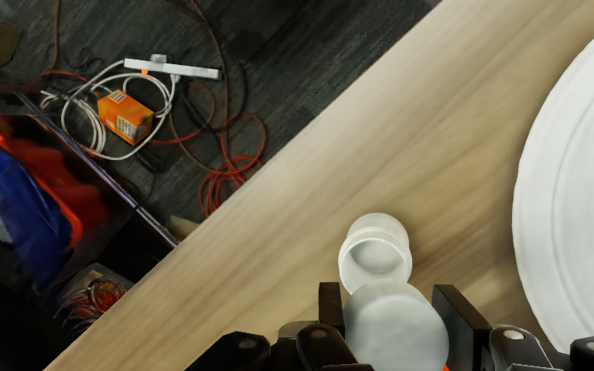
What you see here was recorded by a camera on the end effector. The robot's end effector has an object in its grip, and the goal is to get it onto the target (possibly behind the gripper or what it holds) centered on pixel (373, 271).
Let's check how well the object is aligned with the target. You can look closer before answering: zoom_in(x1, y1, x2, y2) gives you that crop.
zoom_in(300, 171, 500, 371)
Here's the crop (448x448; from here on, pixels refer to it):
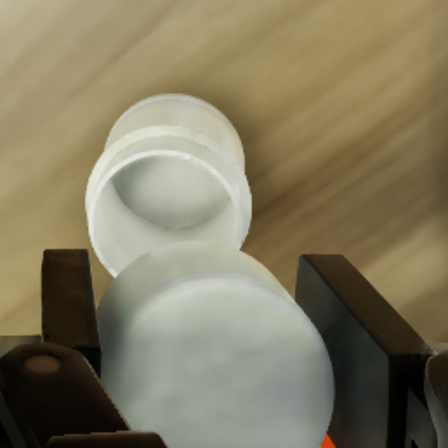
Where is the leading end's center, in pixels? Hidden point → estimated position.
[194, 343]
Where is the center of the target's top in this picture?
[164, 225]
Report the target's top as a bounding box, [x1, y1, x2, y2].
[87, 150, 243, 298]
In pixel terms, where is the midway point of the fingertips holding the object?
[188, 305]
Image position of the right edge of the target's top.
[244, 232]
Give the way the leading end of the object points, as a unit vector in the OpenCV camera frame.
[0.01, -0.05, 1.00]
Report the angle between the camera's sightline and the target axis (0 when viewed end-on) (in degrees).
18.9
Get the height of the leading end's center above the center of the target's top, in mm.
37.4
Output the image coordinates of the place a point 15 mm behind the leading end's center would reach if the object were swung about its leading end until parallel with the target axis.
[193, 389]
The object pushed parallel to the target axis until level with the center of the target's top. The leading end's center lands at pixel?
[195, 258]
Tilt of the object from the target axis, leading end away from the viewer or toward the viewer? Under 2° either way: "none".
Away
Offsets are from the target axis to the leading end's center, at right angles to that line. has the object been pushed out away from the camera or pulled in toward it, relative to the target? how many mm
pushed out away from the camera, 6.0 mm
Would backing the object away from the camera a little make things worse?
Yes
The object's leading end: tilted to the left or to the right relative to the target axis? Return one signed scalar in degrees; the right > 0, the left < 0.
-10.5
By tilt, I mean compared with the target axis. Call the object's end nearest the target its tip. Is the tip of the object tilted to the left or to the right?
The tip is tilted to the left.
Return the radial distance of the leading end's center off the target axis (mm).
8.6
